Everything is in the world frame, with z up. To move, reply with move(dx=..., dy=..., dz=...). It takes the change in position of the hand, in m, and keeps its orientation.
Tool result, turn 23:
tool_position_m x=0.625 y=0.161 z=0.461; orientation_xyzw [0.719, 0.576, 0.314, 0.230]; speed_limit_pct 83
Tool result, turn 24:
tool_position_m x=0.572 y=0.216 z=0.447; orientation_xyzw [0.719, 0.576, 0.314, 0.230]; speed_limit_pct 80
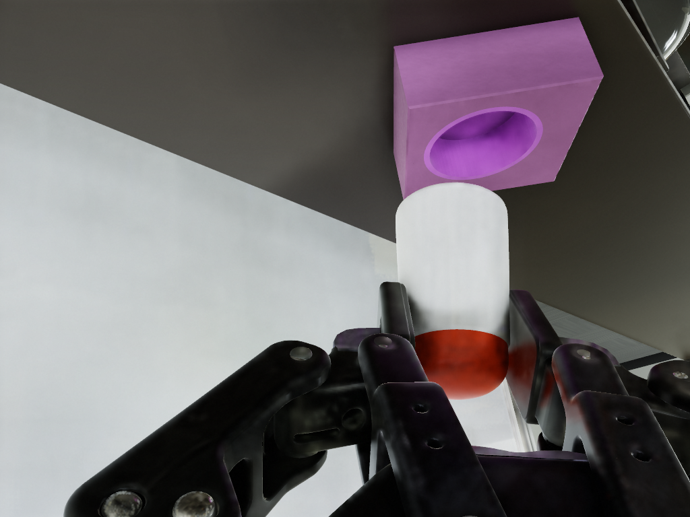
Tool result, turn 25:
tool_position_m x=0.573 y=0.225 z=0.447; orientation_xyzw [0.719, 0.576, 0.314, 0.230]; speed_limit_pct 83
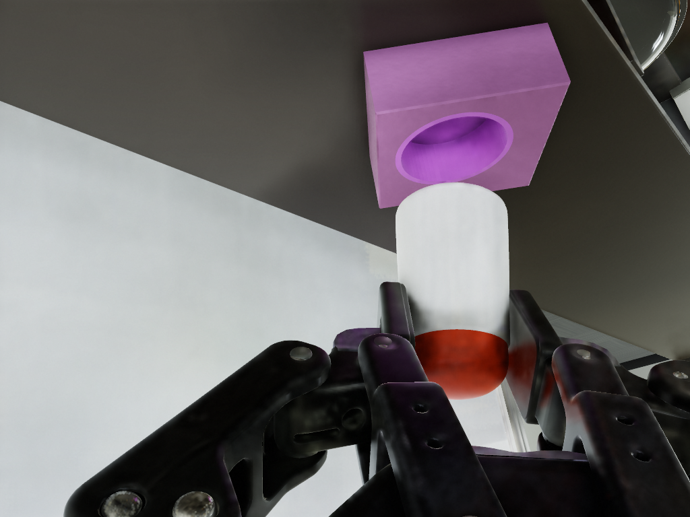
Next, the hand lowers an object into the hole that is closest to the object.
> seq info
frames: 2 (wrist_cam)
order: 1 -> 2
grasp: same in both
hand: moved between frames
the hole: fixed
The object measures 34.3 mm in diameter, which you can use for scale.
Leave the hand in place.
move(dx=0.000, dy=0.000, dz=0.000)

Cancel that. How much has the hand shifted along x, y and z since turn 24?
x=0.001 y=0.009 z=0.000

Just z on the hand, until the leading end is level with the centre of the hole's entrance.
move(dx=0.000, dy=0.000, dz=-0.022)
